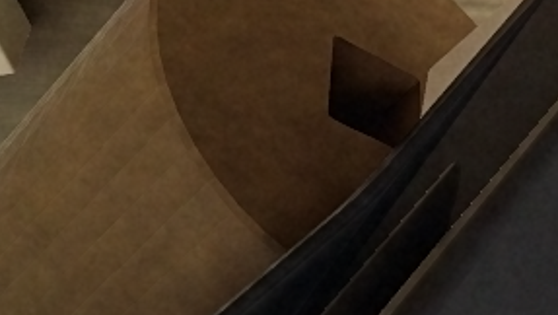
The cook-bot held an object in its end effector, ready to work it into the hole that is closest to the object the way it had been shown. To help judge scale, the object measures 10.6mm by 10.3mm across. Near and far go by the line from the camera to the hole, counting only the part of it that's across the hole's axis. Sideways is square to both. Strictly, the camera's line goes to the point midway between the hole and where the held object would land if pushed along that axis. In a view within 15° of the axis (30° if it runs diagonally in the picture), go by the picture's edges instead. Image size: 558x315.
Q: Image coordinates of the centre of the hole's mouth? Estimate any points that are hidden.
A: (376, 96)

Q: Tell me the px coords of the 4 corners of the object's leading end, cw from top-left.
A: (427, 68), (501, 118), (495, 188), (416, 137)

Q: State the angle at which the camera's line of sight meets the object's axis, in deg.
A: 56

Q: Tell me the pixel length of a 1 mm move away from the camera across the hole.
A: 5.8

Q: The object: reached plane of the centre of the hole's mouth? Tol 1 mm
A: no

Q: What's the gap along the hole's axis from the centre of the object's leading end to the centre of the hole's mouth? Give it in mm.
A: 5 mm

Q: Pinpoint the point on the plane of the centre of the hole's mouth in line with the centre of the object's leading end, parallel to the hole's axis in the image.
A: (428, 155)

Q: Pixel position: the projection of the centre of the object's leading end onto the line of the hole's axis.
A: (408, 67)

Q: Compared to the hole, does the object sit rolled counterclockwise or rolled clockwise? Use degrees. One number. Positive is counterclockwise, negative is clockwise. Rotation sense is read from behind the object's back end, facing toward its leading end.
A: -8

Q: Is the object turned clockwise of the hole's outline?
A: Yes.

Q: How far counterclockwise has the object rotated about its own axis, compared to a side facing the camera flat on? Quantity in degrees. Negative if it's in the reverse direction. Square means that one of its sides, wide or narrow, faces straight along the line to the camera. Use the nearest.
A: +28
